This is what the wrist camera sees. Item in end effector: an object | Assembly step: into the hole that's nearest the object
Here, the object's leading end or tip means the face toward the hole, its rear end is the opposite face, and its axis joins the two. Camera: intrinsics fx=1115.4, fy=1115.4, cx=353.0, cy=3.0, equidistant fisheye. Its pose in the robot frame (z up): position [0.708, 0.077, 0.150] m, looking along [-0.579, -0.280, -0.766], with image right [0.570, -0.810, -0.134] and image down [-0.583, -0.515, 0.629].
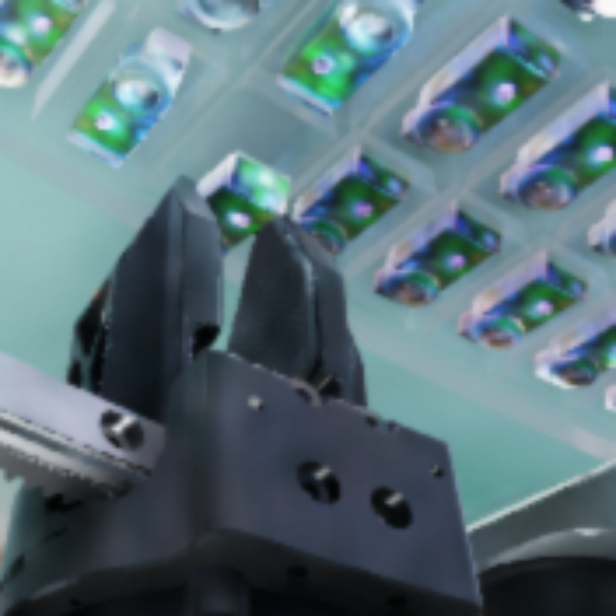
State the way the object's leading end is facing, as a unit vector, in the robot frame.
[0.11, 0.05, -0.99]
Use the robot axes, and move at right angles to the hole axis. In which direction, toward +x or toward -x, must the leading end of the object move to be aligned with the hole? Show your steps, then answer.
Move to the right ≈ 0.3 mm, along [0.35, -0.94, 0.00]
Move away from the viewer ≈ -4.1 mm, along [-0.94, -0.35, 0.00]
x: 0.3 × 0.35 + -4.1 × -0.94 = 4.0 mm
Final answer: +x
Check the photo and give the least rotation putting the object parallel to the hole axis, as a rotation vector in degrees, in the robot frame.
[-3, 6, 0]
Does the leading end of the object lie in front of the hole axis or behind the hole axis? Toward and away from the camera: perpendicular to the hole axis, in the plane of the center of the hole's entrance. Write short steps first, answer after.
Leading end at (223, 198), hole at (234, 167)
Gap along the axis ≈ 5.0 mm
Pushed straight in, it lands at (229, 179)
Its miss has a component of 13.5 px away from the viewer
Scale that way ≈ 3.28 px/mm
Offset = 13.5 / 3.28 = 4.1 mm
Final answer: behind
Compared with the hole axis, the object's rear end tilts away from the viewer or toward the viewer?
away
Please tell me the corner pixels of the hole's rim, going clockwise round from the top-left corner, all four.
(240, 82), (338, 140), (228, 238), (139, 190)
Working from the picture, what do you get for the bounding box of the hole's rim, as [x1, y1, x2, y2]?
[139, 82, 338, 238]
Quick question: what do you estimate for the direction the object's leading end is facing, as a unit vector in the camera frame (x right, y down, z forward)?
[0.15, -0.71, 0.68]
